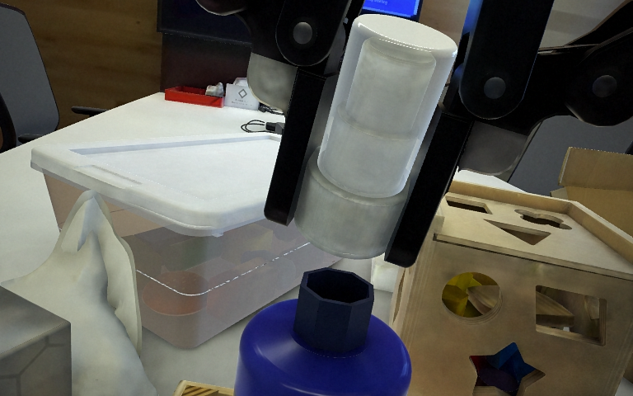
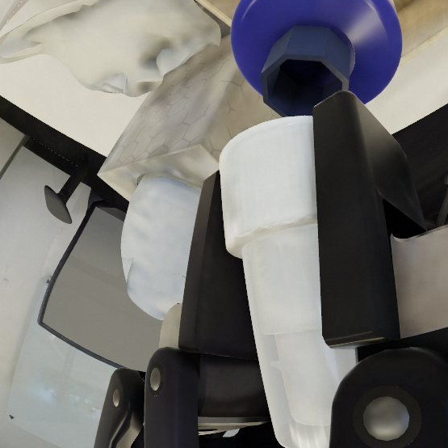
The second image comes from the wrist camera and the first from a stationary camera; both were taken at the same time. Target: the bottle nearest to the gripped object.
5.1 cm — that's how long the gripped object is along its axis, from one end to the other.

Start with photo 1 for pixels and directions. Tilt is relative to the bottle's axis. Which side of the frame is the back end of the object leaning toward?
Right
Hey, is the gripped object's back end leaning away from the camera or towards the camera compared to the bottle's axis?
towards
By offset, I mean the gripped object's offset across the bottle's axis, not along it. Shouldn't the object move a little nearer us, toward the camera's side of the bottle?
No
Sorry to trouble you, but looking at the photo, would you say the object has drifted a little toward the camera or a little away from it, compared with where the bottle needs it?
toward
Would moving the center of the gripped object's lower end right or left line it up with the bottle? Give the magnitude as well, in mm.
right, 1.3 mm
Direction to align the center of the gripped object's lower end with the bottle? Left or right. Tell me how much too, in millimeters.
right, 1.3 mm
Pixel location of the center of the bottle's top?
(337, 285)
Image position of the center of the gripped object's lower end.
(344, 222)
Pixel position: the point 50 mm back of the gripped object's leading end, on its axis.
(405, 35)
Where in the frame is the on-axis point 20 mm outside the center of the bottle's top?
(349, 219)
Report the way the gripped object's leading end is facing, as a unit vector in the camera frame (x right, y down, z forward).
[-0.21, 0.78, 0.59]
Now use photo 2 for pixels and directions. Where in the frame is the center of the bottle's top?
(303, 92)
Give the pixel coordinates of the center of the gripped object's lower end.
(289, 159)
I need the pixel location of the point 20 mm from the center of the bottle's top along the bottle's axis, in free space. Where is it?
(289, 157)
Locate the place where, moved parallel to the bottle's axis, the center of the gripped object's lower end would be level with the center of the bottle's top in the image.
(303, 97)
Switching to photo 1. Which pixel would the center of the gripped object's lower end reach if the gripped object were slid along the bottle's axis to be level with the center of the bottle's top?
(332, 286)
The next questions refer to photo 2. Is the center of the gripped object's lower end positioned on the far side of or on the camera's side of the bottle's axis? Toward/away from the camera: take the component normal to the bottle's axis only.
far side
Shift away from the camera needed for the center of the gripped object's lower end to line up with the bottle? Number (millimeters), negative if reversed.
-1.7
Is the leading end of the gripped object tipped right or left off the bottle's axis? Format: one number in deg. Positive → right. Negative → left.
-19
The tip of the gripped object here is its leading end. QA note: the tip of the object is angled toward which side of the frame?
Left
